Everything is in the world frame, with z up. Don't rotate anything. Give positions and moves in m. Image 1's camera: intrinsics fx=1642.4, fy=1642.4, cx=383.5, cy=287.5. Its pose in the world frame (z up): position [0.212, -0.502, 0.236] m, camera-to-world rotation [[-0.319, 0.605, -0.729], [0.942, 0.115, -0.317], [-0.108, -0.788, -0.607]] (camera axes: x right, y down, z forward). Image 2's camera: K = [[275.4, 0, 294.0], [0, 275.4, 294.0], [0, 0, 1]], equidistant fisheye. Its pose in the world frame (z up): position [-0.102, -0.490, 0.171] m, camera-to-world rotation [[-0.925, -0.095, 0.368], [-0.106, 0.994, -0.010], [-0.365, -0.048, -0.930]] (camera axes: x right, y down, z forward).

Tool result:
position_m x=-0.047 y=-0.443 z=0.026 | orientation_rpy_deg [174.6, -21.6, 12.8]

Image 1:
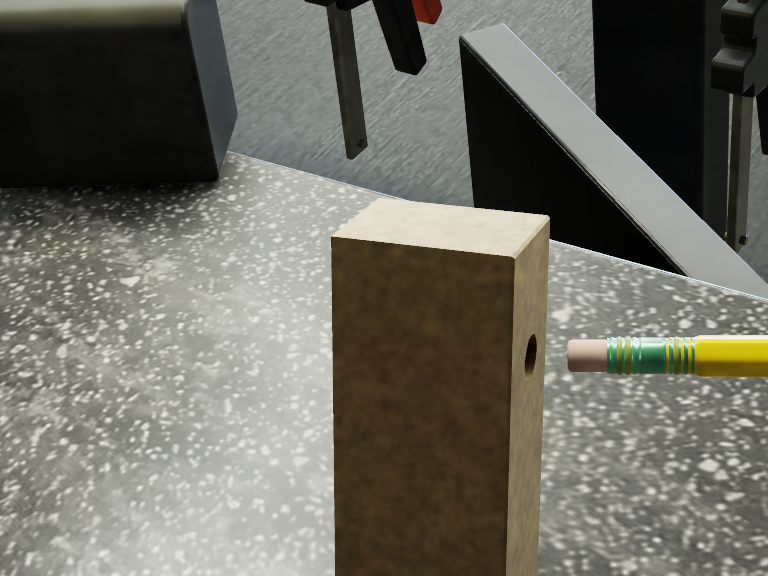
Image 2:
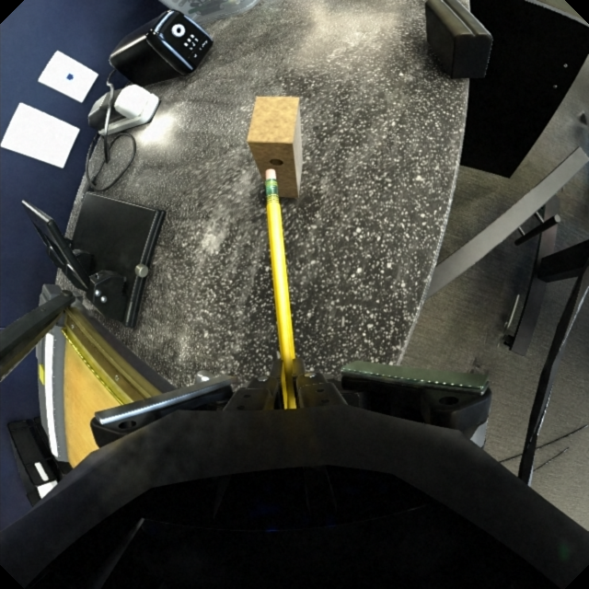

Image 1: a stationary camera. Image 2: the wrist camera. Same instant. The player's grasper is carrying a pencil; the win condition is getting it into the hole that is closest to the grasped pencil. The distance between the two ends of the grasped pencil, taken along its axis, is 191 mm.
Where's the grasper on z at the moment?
0.026 m

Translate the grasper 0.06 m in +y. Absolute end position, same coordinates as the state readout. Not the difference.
x=-0.047 y=-0.383 z=0.026
